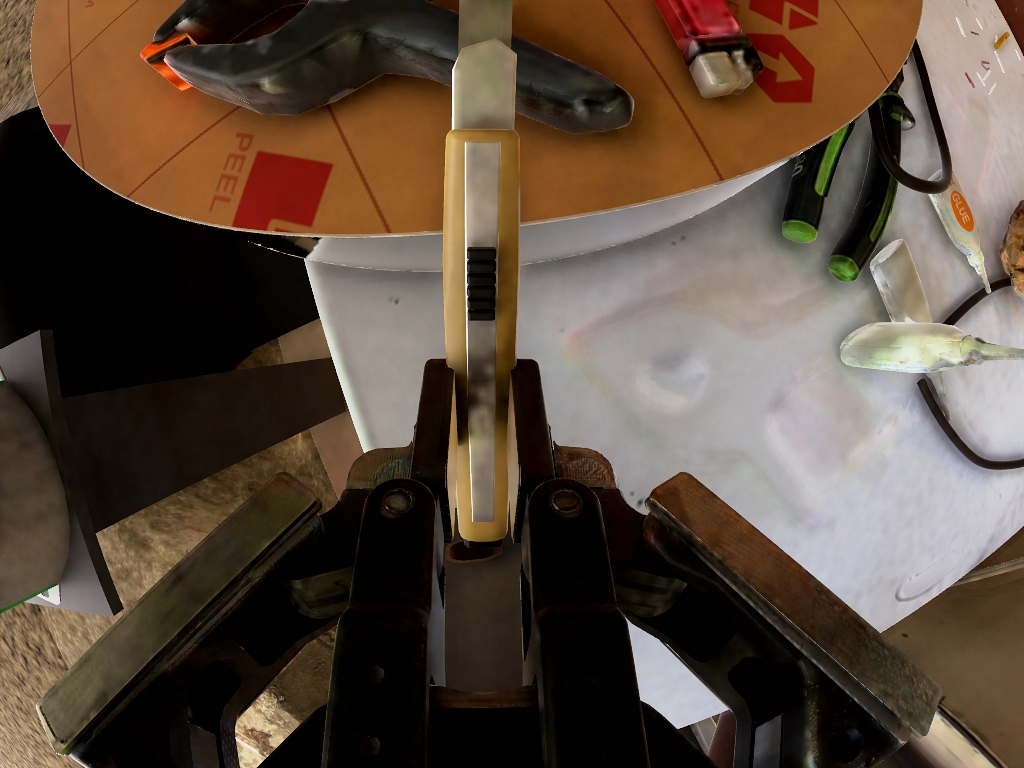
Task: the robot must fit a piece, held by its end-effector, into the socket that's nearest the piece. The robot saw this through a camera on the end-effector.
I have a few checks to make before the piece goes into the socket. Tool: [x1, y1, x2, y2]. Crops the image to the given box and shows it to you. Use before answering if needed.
[370, 390, 570, 590]
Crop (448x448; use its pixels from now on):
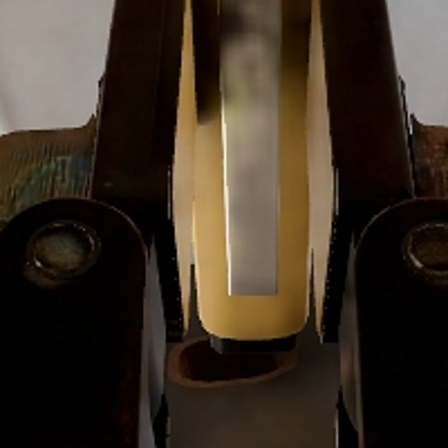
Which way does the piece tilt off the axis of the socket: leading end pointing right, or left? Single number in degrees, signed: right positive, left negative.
-7
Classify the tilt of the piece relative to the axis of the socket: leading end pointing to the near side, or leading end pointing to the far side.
far side
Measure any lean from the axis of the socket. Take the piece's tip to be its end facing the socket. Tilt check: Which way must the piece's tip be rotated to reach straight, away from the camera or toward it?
The tip must be rotated 14° toward the camera.
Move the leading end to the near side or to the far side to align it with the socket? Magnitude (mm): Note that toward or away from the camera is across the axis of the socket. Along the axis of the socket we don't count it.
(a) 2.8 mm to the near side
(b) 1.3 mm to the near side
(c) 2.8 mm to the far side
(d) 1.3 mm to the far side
d
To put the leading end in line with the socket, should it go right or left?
left
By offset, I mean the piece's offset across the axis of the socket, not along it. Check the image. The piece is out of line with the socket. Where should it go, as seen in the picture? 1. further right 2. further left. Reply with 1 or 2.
2
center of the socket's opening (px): [232, 357]
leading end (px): [254, 338]
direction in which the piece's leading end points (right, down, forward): [-0.03, 0.82, 0.58]
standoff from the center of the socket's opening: 3.8 mm
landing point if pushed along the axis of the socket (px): [258, 357]
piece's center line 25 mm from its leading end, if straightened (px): [220, 193]
